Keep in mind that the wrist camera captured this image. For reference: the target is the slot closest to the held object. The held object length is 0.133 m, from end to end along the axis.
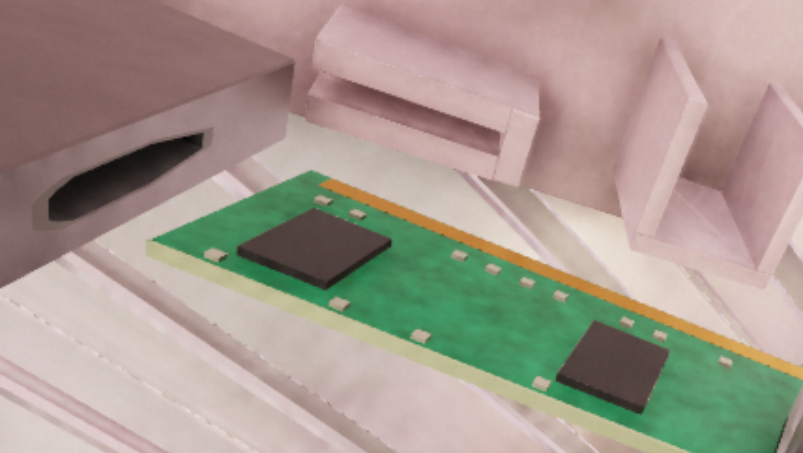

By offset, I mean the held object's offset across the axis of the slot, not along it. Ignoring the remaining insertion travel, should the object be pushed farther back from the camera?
Yes.
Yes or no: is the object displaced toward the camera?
Yes
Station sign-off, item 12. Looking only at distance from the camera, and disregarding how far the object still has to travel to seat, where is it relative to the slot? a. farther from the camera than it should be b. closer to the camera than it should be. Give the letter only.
b
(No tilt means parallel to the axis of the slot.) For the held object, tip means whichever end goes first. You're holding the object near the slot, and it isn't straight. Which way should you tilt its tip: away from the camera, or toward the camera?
toward
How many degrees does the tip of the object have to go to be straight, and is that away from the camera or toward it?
7°, toward the camera
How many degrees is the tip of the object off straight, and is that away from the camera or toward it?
7°, away from the camera
